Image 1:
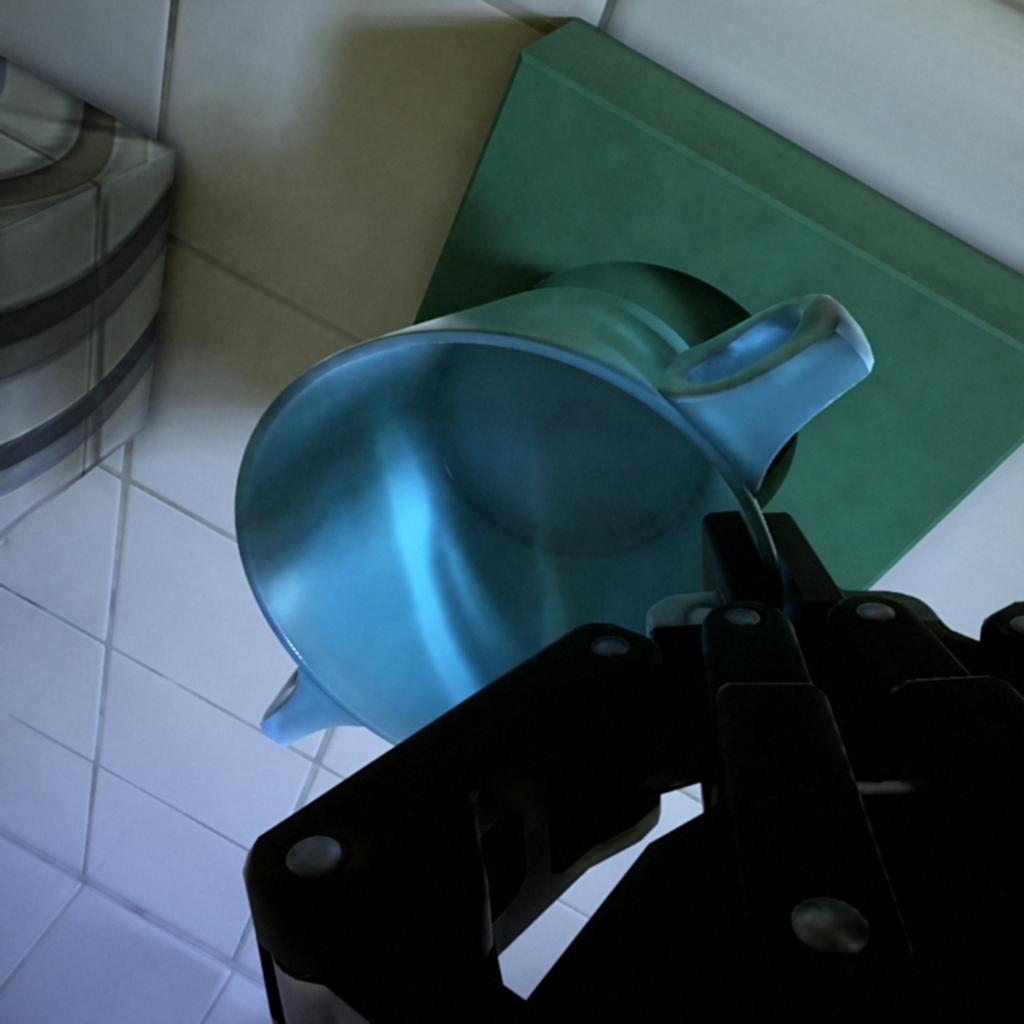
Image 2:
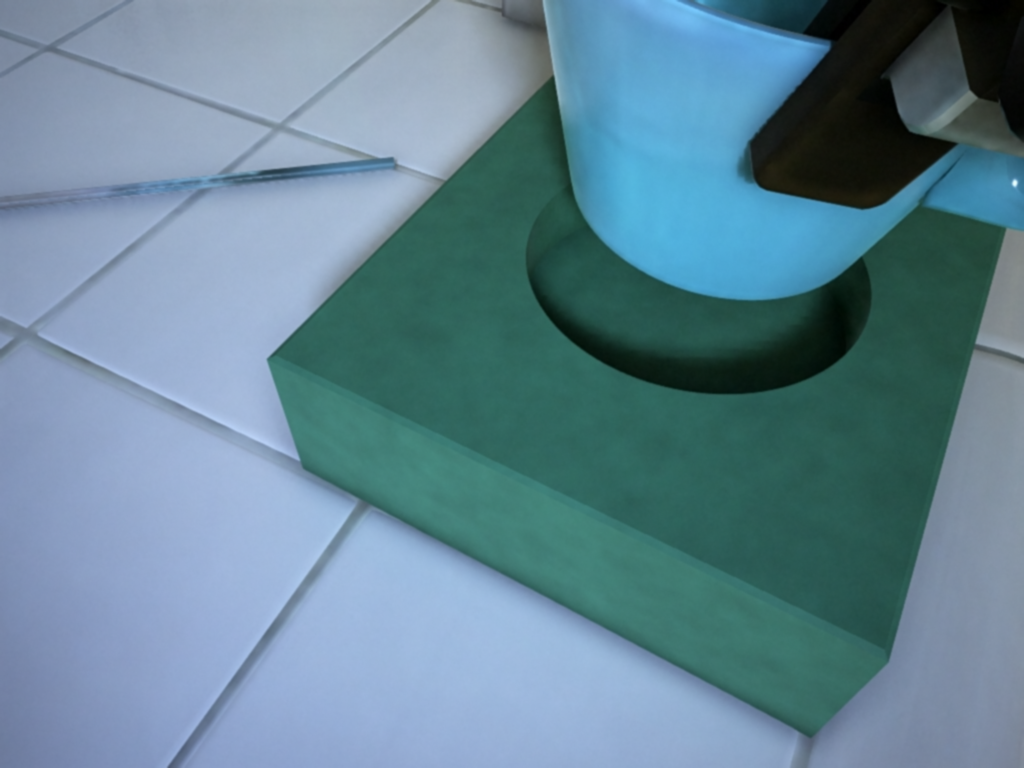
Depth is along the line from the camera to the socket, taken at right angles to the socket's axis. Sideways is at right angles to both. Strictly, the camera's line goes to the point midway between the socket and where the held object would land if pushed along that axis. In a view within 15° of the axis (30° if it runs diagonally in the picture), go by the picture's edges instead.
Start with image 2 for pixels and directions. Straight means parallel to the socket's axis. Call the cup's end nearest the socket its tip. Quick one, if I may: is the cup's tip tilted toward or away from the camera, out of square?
Away
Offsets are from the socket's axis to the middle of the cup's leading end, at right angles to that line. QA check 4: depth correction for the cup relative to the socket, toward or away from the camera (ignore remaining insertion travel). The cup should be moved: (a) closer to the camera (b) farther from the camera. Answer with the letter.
a
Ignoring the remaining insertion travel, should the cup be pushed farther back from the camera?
No.
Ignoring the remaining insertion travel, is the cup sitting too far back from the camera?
Yes.
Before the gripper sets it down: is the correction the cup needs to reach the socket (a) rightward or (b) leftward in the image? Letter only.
b
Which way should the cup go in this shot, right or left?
It should go left.
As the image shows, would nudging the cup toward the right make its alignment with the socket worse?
Yes
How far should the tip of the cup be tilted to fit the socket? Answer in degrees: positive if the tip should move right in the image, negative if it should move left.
+4°
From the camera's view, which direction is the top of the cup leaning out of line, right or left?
Right
